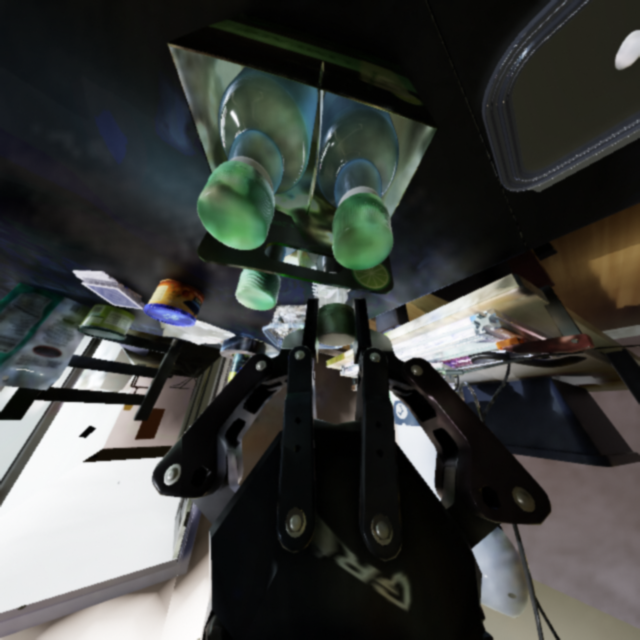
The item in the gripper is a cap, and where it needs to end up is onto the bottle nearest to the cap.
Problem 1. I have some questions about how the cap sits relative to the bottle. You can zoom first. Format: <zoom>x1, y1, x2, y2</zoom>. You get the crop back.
<zoom>280, 260, 380, 360</zoom>
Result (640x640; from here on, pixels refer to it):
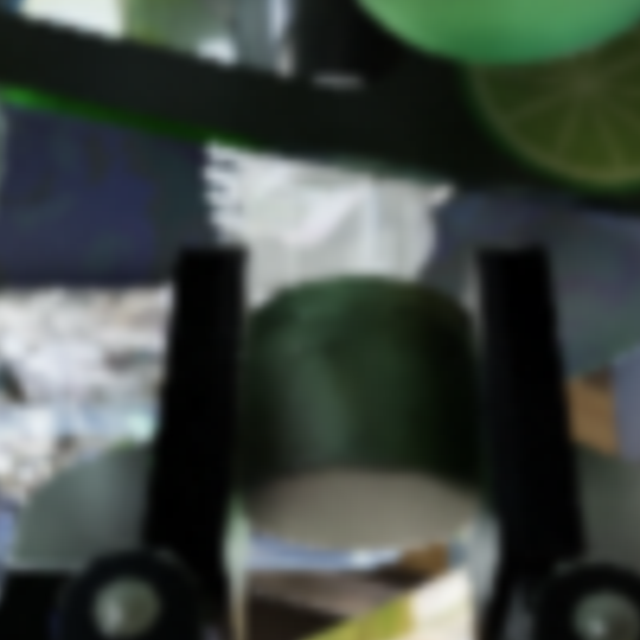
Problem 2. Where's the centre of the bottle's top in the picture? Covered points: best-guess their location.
(324, 321)
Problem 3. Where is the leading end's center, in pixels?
(359, 337)
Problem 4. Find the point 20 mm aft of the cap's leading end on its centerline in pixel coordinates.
(358, 513)
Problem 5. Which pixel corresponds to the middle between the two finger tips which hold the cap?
(358, 303)
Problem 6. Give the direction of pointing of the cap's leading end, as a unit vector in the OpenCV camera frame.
[0.05, -0.89, 0.46]
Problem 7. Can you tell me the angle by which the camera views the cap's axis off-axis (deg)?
60°
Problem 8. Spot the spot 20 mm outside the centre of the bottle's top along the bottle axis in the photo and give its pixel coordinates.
(320, 490)
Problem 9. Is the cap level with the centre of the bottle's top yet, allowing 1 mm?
no
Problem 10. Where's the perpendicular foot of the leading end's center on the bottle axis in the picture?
(324, 345)
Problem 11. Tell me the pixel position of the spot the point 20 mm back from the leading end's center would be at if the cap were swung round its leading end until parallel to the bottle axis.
(358, 513)
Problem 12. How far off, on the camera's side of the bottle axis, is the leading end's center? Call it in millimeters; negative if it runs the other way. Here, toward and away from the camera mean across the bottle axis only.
1.7
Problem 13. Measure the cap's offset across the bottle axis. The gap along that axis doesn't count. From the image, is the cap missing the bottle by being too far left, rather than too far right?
No
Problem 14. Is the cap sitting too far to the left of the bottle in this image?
No
